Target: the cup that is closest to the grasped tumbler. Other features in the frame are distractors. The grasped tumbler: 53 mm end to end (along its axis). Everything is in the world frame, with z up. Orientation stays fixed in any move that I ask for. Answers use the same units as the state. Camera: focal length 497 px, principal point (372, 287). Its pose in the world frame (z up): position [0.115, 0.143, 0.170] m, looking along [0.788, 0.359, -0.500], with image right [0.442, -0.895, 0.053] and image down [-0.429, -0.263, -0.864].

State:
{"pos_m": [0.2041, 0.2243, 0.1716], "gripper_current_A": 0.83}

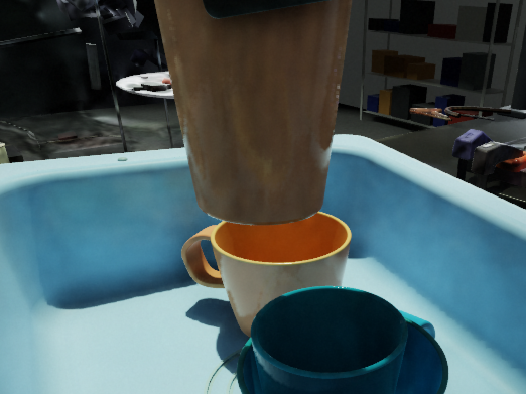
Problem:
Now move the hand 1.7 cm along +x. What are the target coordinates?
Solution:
[0.2211, 0.2243, 0.1716]
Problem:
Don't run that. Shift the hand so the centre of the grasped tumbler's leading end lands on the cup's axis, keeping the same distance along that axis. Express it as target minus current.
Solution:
[-0.0002, -0.0201, 0.0000]
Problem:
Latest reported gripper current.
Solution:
0.83 A
